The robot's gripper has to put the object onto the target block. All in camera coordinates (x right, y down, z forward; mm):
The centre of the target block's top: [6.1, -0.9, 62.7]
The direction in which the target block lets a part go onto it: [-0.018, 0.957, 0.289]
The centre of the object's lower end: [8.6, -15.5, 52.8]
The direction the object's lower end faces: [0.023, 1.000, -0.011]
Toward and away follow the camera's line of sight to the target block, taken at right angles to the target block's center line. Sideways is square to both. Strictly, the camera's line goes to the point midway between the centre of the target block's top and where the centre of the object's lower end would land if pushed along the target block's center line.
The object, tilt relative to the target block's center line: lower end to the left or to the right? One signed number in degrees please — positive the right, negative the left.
4.5

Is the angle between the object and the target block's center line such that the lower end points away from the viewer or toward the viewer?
toward

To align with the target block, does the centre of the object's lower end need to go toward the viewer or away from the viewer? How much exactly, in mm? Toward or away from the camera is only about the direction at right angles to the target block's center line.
4.9 mm away

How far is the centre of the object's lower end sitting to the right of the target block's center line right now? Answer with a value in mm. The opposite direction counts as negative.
2.8
